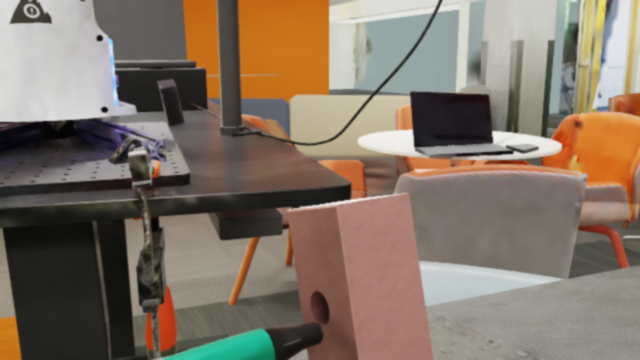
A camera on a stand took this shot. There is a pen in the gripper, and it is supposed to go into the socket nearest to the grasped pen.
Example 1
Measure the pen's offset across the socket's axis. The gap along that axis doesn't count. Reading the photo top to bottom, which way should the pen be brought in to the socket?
Toward the top
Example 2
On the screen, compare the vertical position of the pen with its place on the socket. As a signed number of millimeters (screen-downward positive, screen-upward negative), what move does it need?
-6 mm
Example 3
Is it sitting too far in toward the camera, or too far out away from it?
Too far in toward the camera
